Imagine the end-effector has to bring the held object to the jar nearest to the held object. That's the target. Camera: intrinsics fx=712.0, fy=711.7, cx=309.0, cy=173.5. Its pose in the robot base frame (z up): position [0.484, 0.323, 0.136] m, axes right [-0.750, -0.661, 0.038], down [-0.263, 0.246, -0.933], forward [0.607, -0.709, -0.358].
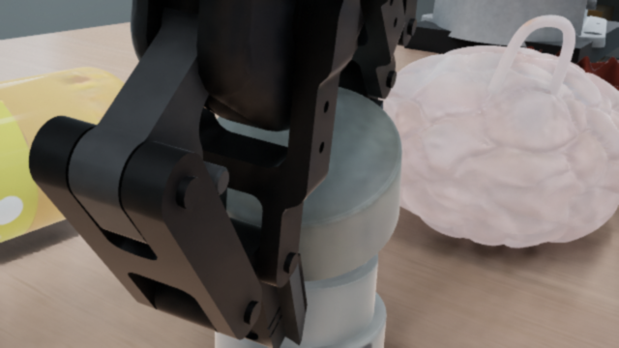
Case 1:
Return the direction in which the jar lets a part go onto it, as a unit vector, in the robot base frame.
[0.00, 0.00, -1.00]
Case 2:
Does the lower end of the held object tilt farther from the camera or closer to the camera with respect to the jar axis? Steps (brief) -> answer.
If it were straight, the held object would be seen about 67° from end-on
It's seen about 41° from end-on
Its back end leans 67 - 41 = 26° closer to the camera, so its lower end points farther from the camera
Final answer: Farther
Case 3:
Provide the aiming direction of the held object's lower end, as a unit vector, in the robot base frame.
[0.21, -0.39, -0.90]
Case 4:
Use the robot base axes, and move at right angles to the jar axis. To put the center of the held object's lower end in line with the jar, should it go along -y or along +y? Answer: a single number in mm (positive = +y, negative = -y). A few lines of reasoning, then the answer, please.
Move right ≈ -0.3 mm, along [-0.76, -0.65, 0.00]
Move farther from the camera ≈ -0.2 mm, along [0.65, -0.76, 0.00]
y: -0.3 × -0.65 + -0.2 × -0.76 = 0.3 mm
Final answer: +0.3
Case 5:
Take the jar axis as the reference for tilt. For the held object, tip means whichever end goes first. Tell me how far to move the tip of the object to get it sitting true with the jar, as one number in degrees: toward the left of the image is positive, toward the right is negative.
5°
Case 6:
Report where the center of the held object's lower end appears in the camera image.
[305, 204]
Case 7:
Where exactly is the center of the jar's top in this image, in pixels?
[302, 250]
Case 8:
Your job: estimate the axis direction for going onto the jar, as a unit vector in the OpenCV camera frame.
[-0.04, 0.93, 0.36]
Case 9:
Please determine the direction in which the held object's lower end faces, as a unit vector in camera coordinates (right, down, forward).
[0.06, 0.69, 0.72]
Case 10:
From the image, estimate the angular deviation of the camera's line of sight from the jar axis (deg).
63°
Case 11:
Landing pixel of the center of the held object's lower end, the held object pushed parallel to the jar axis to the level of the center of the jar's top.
[303, 250]
